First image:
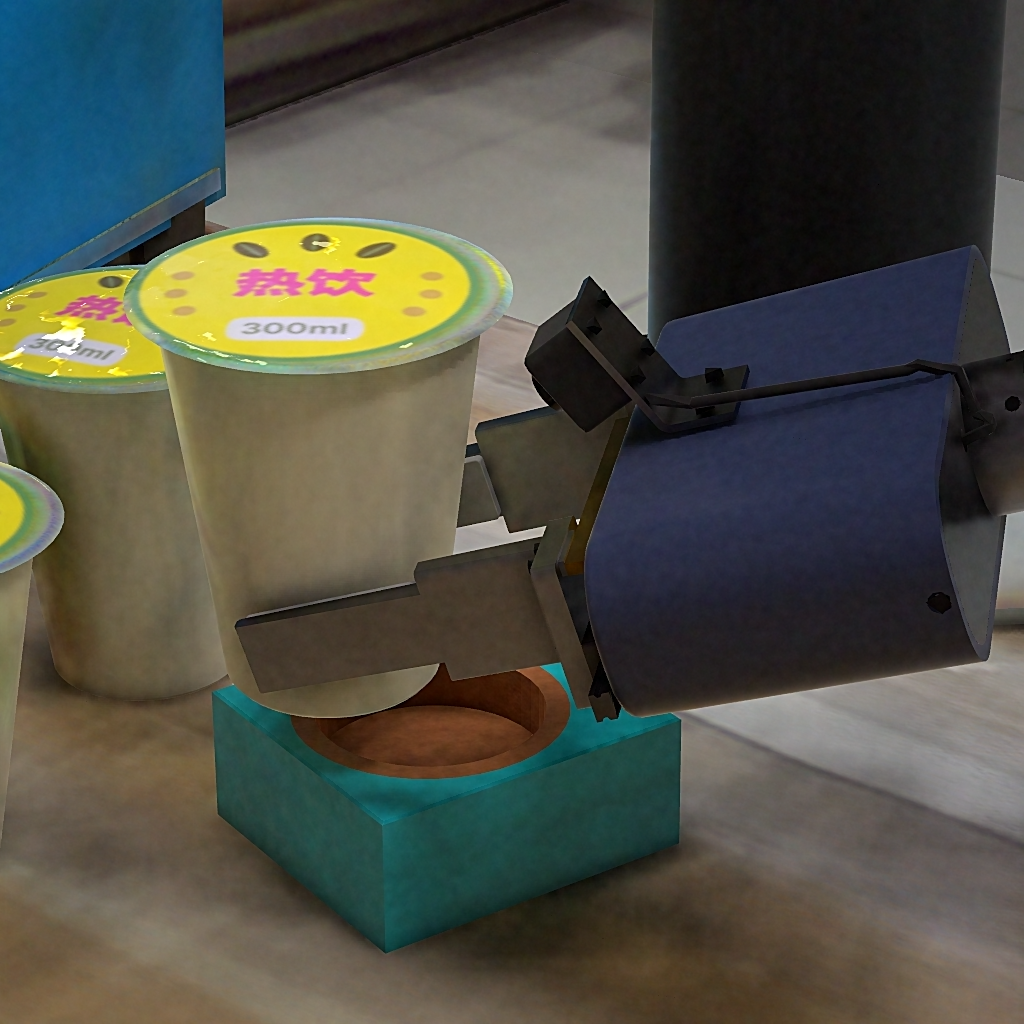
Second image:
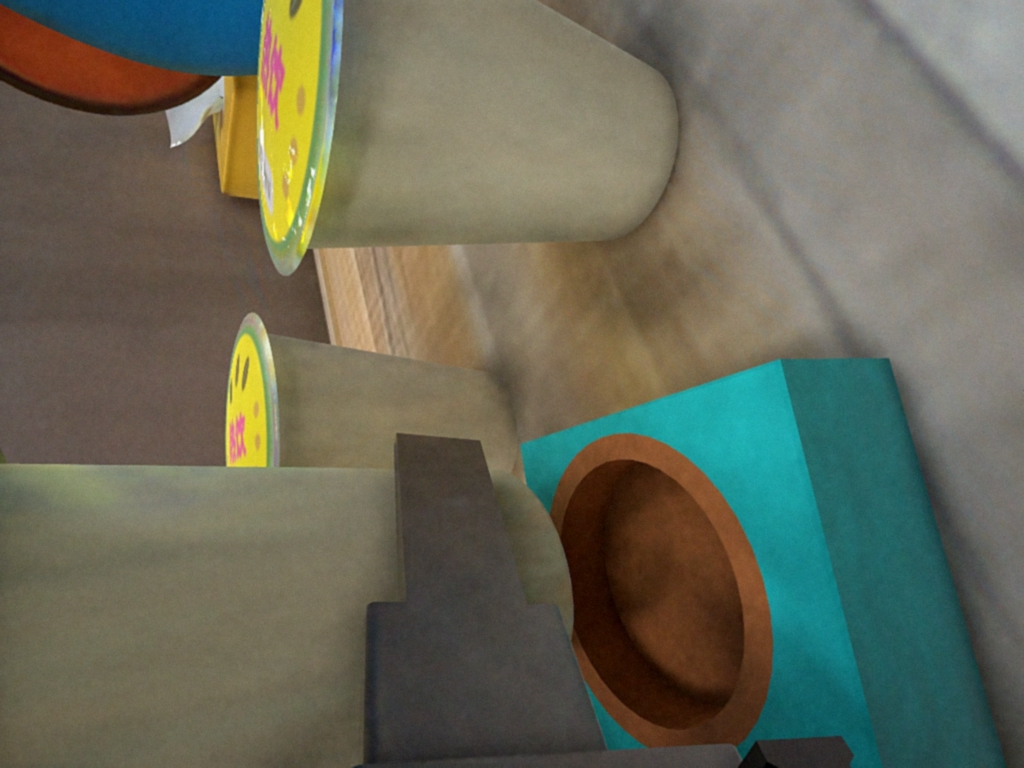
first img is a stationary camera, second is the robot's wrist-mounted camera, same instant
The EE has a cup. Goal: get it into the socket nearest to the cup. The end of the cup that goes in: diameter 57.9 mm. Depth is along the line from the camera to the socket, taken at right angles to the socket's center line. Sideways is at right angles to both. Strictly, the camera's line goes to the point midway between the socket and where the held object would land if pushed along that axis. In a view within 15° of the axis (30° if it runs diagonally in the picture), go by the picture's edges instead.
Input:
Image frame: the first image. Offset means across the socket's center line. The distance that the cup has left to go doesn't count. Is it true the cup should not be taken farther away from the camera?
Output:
No
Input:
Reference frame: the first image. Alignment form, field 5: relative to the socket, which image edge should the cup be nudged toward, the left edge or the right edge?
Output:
Right edge
